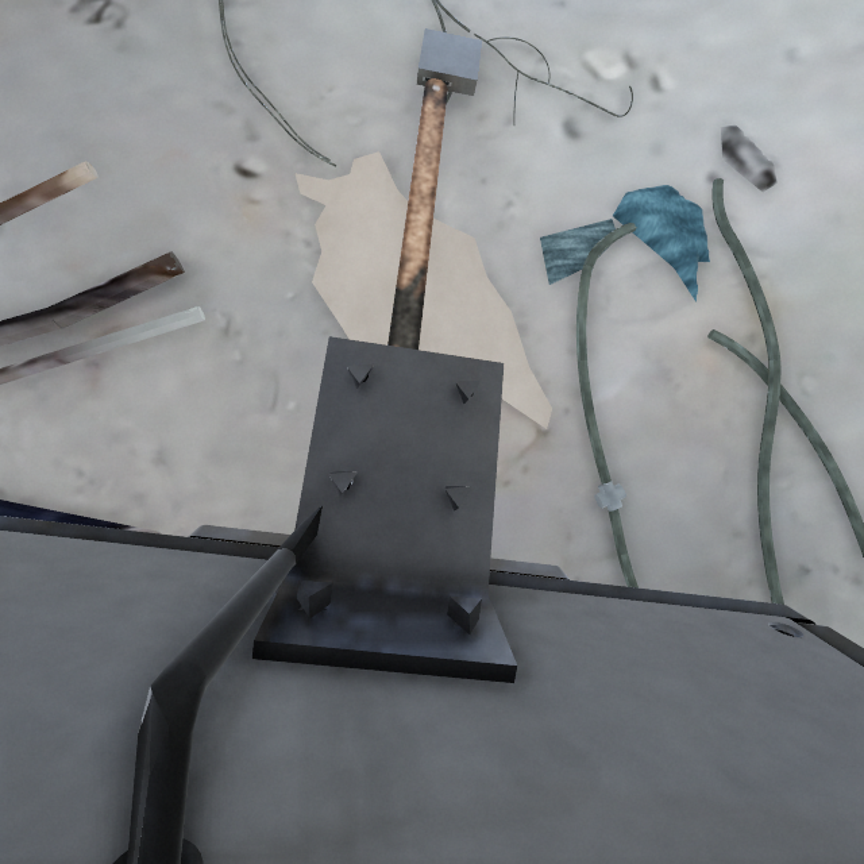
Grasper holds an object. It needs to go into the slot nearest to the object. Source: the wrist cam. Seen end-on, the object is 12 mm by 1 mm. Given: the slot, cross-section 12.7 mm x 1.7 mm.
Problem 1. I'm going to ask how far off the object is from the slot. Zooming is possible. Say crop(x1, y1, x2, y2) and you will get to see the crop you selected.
crop(360, 60, 500, 200)
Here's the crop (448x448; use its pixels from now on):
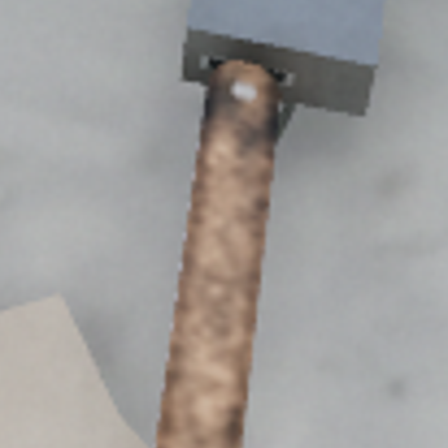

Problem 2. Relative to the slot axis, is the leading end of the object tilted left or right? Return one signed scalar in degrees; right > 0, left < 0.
-1

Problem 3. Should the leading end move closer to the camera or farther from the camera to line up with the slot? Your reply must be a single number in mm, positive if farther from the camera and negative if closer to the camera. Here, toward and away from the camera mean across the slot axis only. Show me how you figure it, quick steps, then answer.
Leading end at [247, 66], slot at [246, 70]
Gap along the axis ≈ 1.3 mm
Pushed straight in, it lands at [248, 60]
Its miss has a component of 9.8 px closer to the camera
Scale that way ≈ 5.75 px/mm
Offset = 9.8 / 5.75 = 1.7 mm
Answer: 1.7

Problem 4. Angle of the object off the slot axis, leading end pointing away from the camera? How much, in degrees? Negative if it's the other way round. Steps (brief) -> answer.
If it were straight, the object would be seen about 39° from end-on
It's seen about 31° from end-on
Its rear end leans 39 - 31 = 8° closer to the camera, so its leading end points farther from the camera
Answer: 8

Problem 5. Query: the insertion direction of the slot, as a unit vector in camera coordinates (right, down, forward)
[0.11, -0.94, 0.31]

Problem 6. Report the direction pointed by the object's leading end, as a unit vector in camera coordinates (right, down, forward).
[0.08, -0.90, 0.43]

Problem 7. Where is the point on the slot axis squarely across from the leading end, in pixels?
[246, 76]
